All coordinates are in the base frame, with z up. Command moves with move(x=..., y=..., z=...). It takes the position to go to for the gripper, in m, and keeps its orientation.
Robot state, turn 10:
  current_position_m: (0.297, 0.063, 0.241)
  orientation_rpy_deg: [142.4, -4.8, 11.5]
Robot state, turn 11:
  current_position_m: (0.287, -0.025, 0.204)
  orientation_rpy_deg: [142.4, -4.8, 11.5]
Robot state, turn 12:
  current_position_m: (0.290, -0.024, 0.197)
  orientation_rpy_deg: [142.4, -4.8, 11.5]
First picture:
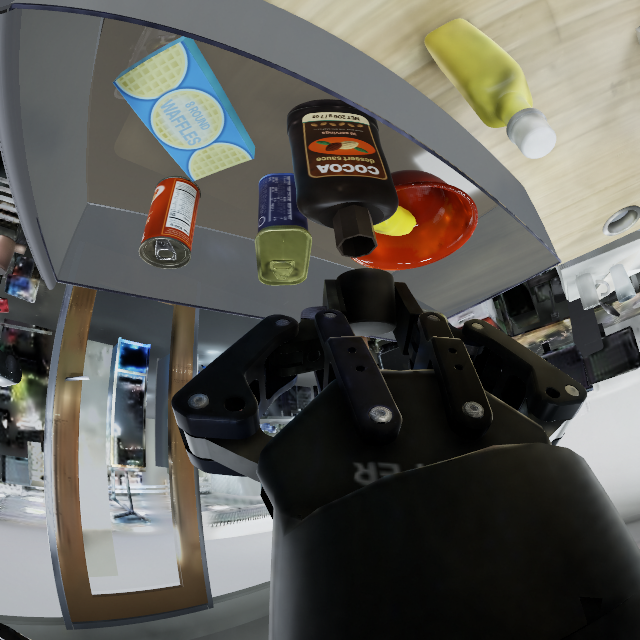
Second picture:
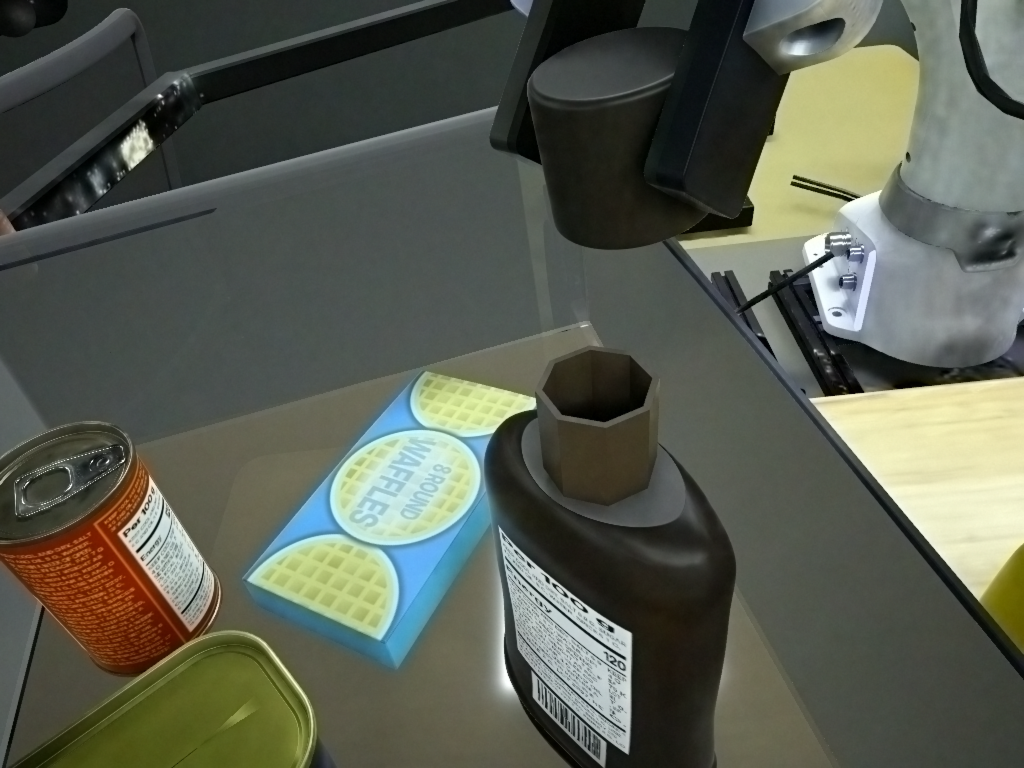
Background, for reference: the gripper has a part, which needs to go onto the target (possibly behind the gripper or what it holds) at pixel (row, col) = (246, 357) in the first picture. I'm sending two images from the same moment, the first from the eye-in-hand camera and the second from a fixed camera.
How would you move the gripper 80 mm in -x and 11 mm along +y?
move(x=0.210, y=-0.013, z=0.197)
